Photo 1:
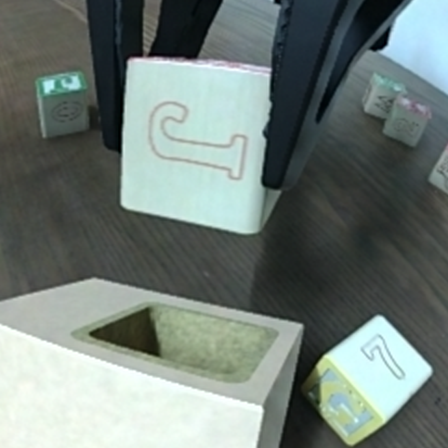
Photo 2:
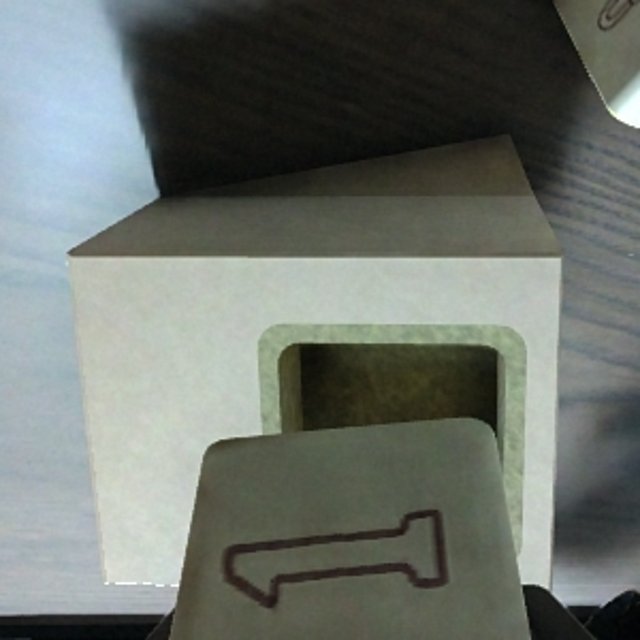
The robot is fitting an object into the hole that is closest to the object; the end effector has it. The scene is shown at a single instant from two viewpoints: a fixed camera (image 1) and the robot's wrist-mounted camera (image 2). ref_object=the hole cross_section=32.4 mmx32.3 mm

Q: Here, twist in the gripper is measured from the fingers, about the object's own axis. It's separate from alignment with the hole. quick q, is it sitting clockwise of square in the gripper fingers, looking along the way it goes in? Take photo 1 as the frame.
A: no

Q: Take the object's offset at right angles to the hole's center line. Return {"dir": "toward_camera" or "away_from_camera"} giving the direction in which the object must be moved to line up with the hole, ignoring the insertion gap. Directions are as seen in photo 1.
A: {"dir": "toward_camera"}

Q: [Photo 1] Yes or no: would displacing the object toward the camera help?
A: Yes

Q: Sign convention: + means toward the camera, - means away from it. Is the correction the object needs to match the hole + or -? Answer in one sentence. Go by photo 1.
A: The correction is +.

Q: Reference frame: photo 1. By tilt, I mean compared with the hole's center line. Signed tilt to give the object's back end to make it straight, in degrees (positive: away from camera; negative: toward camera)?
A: +21.4°

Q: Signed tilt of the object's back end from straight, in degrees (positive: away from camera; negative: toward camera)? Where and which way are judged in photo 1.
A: -21.4°

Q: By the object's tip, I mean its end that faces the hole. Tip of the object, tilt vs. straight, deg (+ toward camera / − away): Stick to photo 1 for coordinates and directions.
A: -21.4°

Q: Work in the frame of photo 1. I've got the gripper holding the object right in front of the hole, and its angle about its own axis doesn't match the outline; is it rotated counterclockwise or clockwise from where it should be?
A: It's rotated 4.5° counterclockwise from where it should be.

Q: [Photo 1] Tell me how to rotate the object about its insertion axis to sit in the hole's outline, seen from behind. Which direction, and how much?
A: Clockwise, 4.5 degrees

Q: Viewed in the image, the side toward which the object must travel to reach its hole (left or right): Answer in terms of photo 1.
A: Left

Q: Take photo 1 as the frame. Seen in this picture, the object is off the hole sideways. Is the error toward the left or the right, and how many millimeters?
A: Toward the right, 1.1 mm

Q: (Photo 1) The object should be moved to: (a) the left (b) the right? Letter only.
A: a

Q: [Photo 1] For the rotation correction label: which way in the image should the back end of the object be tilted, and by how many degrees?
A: Right, 2.6°
